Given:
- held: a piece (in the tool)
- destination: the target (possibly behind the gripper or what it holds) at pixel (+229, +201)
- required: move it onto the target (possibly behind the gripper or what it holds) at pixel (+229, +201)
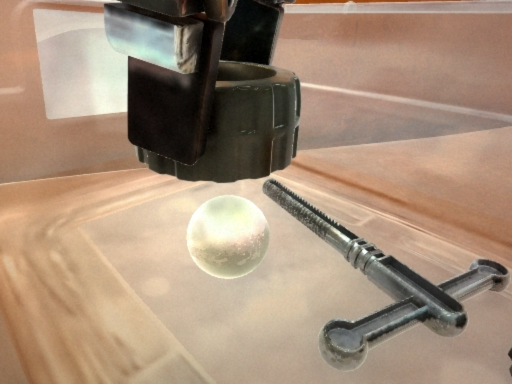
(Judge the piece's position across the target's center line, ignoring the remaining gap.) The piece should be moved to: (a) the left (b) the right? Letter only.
b
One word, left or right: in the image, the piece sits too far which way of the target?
left
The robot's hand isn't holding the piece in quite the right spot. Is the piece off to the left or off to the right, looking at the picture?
It's off to the left.
